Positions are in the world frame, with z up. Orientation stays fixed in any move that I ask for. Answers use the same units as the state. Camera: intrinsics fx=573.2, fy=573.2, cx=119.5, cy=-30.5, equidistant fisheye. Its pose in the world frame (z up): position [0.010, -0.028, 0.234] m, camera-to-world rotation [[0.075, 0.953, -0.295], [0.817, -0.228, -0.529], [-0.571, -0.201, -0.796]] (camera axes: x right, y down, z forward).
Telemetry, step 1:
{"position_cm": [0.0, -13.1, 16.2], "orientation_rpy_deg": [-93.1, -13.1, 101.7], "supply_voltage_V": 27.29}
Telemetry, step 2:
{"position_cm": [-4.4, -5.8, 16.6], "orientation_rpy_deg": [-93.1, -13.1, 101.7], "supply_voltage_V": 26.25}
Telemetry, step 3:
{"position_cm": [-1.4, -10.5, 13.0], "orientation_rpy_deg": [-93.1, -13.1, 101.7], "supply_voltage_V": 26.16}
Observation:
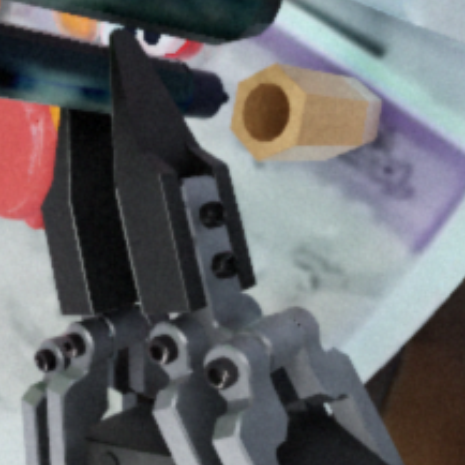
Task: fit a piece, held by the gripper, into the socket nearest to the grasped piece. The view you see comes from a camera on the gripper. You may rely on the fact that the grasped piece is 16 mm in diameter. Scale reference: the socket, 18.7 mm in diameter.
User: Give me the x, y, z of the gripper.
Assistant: [-1.4, -10.5, 13.0]

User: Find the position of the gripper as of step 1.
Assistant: [0.0, -13.1, 16.2]
